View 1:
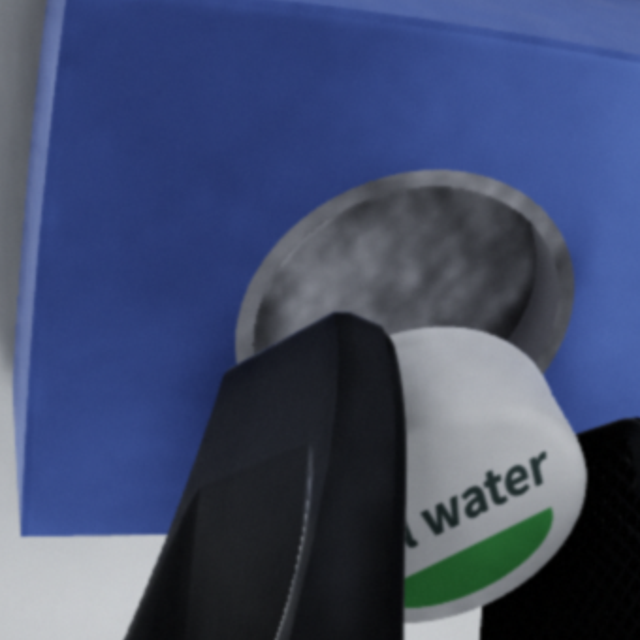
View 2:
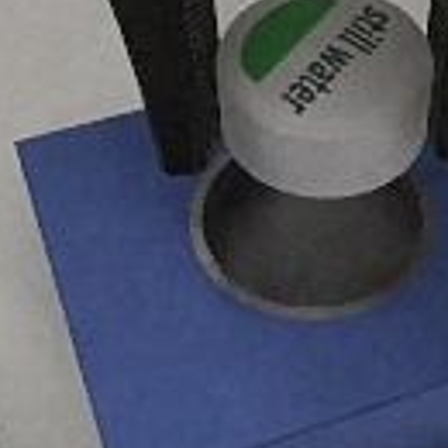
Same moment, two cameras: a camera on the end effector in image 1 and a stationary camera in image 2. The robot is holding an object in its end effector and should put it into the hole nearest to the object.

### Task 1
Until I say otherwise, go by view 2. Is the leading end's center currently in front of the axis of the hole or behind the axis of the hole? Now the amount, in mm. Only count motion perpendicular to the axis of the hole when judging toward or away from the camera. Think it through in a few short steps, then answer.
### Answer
View 2: leading end at (324, 117), hole at (313, 214)
View 1: leading end at (413, 447), hole at (410, 326)
Let g be the gap along the axis, d the offset away from view 2's camera, and s the offset to the right in view 2
s ≈ 1.8 mm
In view 2 it looks 14.5 mm out along the axis: 0.63 g + 0.78 d - 0.01 s = 14.5
In view 1 it looks -5.3 mm across the axis (right is positive): -0.83 d - 0.55 s = -5.3
Solving: g = 16.6 mm, d = 5.2 mm
Answer: behind, 5.2 mm
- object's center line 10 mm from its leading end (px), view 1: (441, 511)
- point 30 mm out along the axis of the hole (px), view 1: (495, 502)
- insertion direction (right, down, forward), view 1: [-0.29, -0.65, 0.70]
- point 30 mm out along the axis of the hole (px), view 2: (312, 73)
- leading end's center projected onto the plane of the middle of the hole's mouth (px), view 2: (323, 190)
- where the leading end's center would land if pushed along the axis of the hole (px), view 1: (373, 355)
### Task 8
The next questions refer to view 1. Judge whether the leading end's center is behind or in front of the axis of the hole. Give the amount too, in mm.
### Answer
behind, 1.6 mm
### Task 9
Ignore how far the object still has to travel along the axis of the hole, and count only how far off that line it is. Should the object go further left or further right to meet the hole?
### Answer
right
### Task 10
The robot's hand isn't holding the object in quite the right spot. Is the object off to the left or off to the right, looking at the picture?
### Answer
It's off to the left.
